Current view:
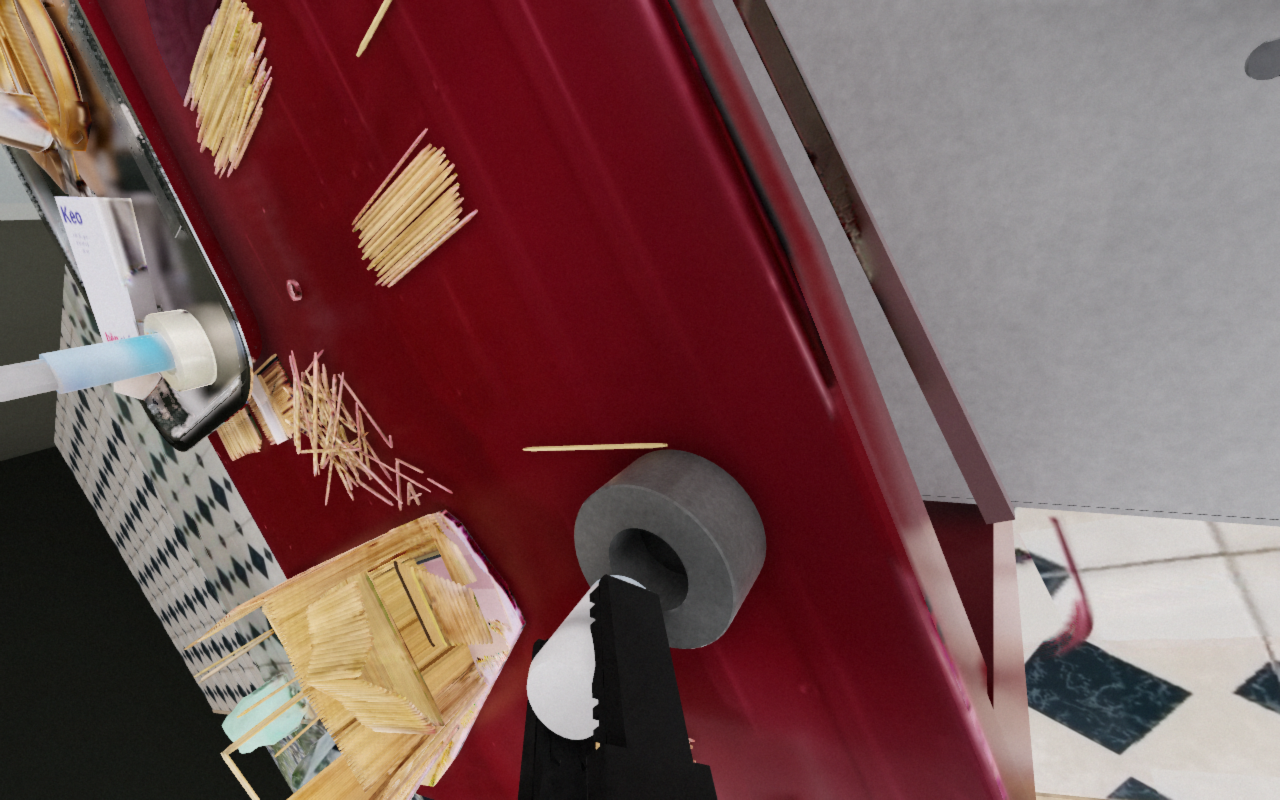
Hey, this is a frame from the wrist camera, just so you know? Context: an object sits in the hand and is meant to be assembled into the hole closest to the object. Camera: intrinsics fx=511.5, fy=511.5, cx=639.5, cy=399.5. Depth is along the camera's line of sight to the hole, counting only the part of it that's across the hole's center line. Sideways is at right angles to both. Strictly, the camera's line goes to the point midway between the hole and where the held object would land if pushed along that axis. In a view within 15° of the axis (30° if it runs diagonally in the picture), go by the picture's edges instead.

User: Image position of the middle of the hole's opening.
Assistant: [646, 570]
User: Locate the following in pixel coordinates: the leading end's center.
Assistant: [623, 613]
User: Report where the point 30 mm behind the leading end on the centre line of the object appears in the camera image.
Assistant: [568, 693]
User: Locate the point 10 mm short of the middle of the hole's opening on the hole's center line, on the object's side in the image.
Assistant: [627, 592]
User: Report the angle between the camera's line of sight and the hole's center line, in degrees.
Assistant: 49°
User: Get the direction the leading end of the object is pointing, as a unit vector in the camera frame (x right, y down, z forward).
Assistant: [0.37, -0.21, 0.91]
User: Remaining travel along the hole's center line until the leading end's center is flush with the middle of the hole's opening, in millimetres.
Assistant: 9 mm
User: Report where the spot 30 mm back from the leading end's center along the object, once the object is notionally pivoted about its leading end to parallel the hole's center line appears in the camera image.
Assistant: [550, 700]
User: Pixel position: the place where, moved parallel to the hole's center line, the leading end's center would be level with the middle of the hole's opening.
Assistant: [640, 593]
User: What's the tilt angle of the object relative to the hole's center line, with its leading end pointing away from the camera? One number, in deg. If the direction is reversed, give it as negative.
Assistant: +12
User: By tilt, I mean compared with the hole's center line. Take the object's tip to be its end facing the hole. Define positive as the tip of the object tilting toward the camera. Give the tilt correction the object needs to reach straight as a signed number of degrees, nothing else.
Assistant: 12
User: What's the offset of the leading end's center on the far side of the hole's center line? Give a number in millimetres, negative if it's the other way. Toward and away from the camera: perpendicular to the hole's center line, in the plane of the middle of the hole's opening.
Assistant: +9
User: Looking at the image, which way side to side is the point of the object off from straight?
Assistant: Left
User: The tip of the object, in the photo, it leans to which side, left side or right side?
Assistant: left
